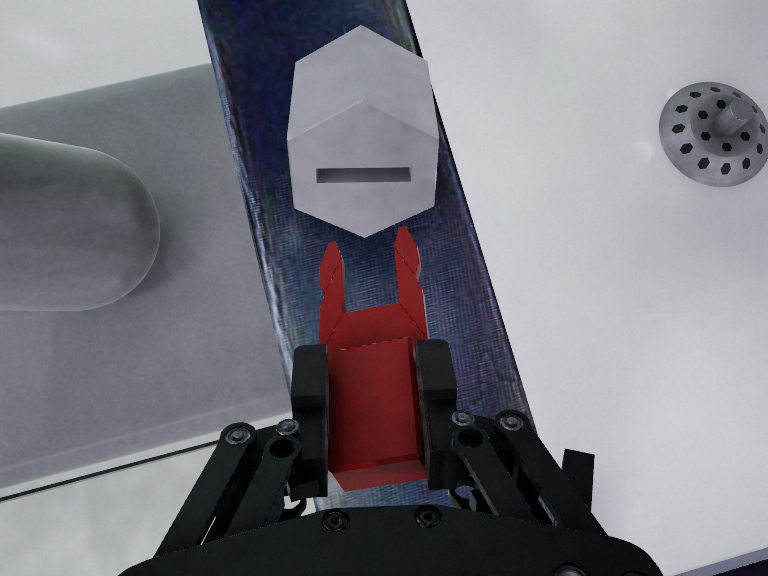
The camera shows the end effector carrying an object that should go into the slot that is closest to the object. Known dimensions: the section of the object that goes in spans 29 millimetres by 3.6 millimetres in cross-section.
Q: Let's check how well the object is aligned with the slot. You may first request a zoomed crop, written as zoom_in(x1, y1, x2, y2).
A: zoom_in(200, 70, 620, 490)
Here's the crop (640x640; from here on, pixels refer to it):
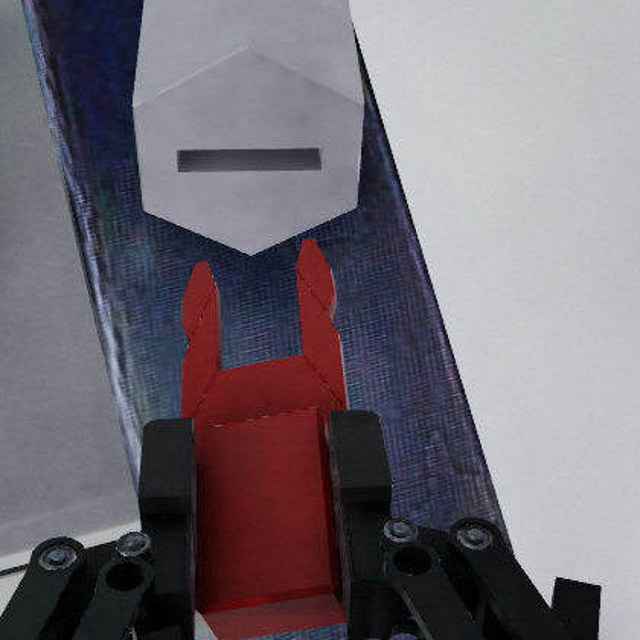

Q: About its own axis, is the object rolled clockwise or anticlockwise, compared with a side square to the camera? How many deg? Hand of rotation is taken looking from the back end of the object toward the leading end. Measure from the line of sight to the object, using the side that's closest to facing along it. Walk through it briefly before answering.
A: Across its leading end, its midline runs from (196, 269) to (317, 243)
Square to the camera, that would run from (193, 259) to (319, 253)
So it's rolled about 13° anticlockwise
So: 13° anticlockwise

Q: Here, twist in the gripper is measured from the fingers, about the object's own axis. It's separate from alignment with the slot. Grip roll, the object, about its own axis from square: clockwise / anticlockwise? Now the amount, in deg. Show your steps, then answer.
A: Across its leading end, its midline runs from (196, 269) to (317, 243)
Square in the fingers, that would run from (193, 258) to (318, 254)
So it's rolled about 15° anticlockwise
So: 15° anticlockwise

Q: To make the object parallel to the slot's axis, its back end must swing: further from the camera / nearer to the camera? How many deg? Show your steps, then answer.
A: If it were straight, the object would be seen about 41° from end-on
It's seen about 45° from end-on
Its back end leans 45 - 41 = 4° further from the camera, so its leading end points nearer to the camera
So: 4° nearer

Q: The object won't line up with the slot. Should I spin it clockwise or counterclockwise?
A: Spin it 15° clockwise.

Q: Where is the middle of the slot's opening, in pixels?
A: (249, 160)

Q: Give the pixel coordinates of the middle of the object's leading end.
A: (256, 256)

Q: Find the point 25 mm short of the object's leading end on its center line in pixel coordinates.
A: (261, 355)

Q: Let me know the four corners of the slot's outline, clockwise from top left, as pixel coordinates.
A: (175, 150), (322, 148), (321, 170), (177, 172)

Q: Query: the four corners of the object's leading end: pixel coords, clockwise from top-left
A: (193, 262), (315, 236), (319, 249), (198, 275)

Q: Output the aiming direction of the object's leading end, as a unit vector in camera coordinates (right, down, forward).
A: [-0.05, -0.76, 0.65]

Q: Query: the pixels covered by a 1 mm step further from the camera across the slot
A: 3.8

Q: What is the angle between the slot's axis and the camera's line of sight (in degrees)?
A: 36

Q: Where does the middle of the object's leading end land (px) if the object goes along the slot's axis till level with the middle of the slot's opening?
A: (253, 161)

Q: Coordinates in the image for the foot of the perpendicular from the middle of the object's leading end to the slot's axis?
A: (251, 255)
